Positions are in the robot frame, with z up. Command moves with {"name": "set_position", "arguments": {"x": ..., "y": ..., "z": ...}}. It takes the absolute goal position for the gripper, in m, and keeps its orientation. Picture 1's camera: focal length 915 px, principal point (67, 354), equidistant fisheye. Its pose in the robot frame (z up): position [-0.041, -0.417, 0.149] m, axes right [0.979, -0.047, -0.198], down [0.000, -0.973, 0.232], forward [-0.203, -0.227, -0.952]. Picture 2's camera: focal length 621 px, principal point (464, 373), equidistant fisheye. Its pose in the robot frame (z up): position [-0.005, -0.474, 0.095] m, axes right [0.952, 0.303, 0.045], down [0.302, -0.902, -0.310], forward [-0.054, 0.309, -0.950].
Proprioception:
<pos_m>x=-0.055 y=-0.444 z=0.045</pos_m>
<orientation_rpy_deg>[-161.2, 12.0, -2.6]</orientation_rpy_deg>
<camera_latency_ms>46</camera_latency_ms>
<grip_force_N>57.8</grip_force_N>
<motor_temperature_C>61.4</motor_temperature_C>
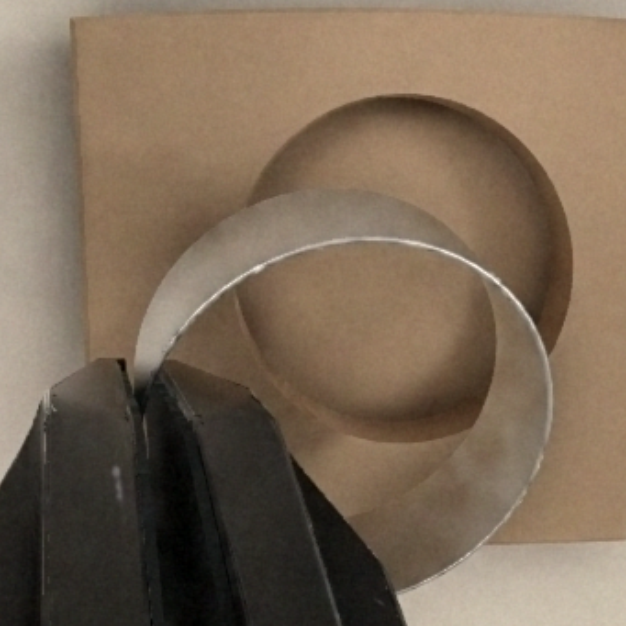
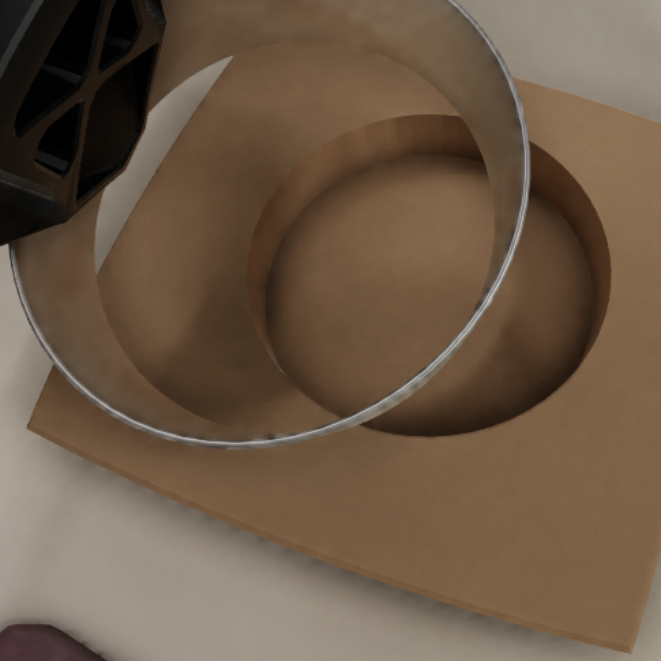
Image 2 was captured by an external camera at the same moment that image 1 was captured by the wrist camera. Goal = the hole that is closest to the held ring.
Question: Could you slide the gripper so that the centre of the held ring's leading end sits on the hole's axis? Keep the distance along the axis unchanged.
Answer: {"name": "set_position", "arguments": {"x": -0.042, "y": -0.434, "z": 0.045}}

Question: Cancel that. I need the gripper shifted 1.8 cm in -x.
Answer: {"name": "set_position", "arguments": {"x": -0.073, "y": -0.444, "z": 0.045}}
